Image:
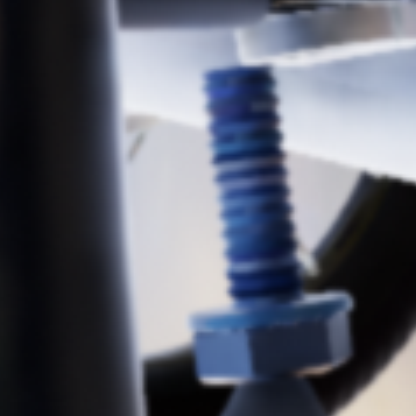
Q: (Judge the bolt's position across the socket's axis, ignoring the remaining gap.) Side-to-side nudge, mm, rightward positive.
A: 6.2 mm
